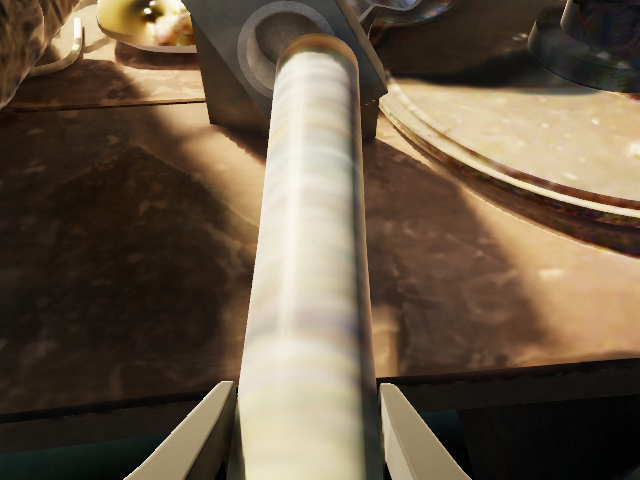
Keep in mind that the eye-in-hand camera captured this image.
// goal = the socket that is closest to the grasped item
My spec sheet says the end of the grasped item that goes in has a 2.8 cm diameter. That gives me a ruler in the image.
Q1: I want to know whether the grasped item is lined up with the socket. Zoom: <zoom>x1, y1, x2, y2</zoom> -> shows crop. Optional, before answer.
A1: <zoom>80, 0, 470, 390</zoom>
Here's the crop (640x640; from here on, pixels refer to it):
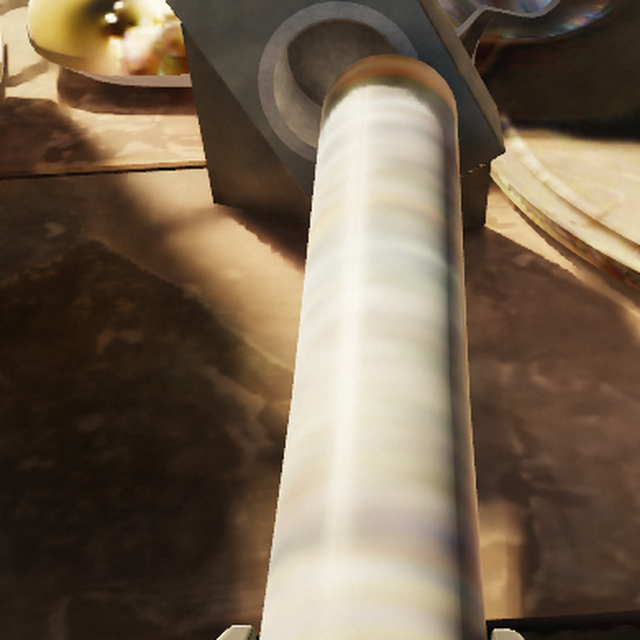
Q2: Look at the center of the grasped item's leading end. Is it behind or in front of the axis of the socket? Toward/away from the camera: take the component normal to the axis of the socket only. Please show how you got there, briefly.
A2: Leading end at (389, 114), socket at (341, 89)
Gap along the axis ≈ 5.5 mm
Pushed straight in, it lands at (390, 105)
Its miss has a component of 8.1 px away from the viewer
Scale that way ≈ 4.66 px/mm
Offset = 8.1 / 4.66 = 1.7 mm
Final answer: Behind
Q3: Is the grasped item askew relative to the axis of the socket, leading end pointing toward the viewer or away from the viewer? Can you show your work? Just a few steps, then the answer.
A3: If it were straight, the grasped item would be seen about 20° from end-on
It's seen about 32° from end-on
Its rear end leans 32 - 20 = 12° away from the viewer, so its leading end points toward the viewer
Final answer: Toward
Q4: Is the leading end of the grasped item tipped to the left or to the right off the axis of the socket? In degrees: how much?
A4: 2 degrees left
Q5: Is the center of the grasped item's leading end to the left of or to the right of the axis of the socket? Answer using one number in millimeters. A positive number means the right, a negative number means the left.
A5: 10.8
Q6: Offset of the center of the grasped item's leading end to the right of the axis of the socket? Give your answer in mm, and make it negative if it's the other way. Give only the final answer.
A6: 10.8
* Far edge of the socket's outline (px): (333, 153)
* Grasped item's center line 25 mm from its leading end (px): (387, 187)
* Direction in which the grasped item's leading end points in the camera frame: [0.01, -0.76, 0.65]
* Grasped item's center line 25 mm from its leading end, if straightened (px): (386, 162)
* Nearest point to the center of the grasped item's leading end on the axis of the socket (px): (339, 98)
